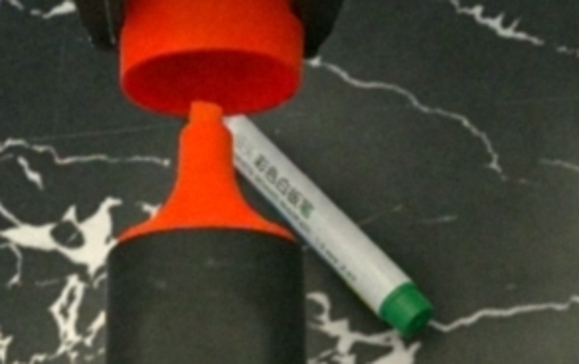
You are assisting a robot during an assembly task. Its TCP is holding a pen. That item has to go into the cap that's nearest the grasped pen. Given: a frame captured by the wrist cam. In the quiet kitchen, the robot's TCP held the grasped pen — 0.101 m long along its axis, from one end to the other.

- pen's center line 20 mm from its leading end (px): x=205, y=215
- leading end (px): x=206, y=101
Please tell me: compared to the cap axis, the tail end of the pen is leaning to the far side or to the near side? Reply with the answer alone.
near side
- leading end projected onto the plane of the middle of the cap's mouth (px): x=206, y=85
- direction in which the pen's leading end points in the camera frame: [0.01, -0.92, 0.39]
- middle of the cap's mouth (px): x=210, y=84
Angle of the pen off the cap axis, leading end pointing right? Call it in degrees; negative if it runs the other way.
-1
